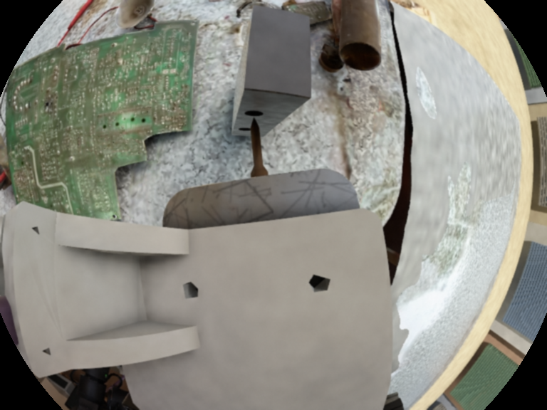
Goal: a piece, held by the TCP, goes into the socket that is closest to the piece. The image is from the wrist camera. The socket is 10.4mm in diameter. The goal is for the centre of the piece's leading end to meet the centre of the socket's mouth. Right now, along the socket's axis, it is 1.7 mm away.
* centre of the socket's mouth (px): (253, 113)
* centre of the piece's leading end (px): (253, 116)
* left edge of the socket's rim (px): (244, 113)
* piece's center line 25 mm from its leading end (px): (257, 160)
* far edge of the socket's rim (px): (253, 116)
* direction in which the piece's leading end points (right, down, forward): [-0.10, -0.98, -0.14]
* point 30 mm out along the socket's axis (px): (251, 166)
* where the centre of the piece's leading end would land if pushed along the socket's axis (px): (253, 113)
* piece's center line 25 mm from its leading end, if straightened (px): (251, 160)

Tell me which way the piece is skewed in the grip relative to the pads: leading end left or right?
right

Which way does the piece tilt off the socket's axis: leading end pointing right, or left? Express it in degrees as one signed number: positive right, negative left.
-8

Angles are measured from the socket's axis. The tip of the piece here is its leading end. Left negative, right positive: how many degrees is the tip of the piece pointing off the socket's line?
-8°
